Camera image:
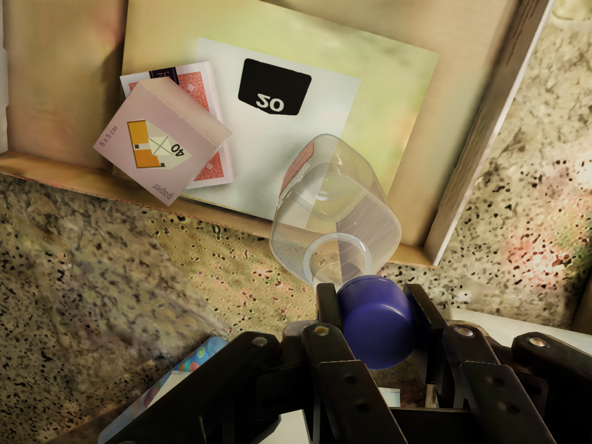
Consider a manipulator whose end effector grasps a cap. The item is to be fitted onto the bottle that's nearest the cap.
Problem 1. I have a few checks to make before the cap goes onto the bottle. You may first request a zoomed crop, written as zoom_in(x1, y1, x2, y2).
zoom_in(270, 220, 450, 400)
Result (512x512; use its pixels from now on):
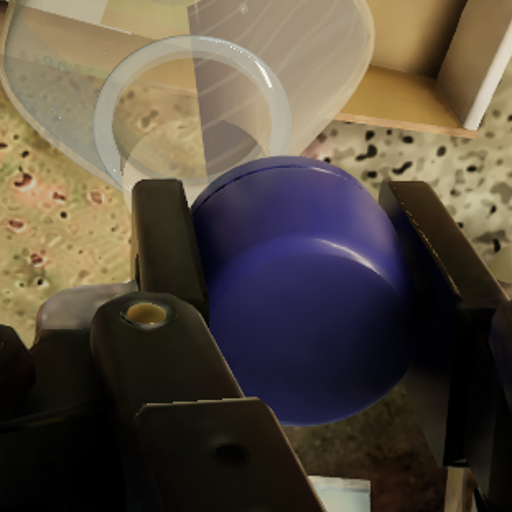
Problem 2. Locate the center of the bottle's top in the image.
[197, 184]
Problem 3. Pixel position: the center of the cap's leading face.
[280, 243]
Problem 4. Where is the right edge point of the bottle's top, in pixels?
[273, 173]
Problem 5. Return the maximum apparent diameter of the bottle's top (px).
152 px
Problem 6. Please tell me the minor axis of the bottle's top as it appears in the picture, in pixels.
129 px
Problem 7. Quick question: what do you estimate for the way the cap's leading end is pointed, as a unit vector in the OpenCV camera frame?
[0.02, -0.35, 0.94]
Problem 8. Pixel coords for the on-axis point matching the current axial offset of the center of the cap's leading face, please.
[203, 239]
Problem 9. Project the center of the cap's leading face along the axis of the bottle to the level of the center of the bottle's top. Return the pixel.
[269, 188]
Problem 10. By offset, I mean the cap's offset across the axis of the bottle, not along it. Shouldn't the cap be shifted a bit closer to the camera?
Yes
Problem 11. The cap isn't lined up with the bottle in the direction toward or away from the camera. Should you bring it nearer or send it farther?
Nearer
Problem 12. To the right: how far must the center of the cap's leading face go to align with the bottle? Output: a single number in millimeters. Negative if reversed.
-11
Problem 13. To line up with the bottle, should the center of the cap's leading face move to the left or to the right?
left
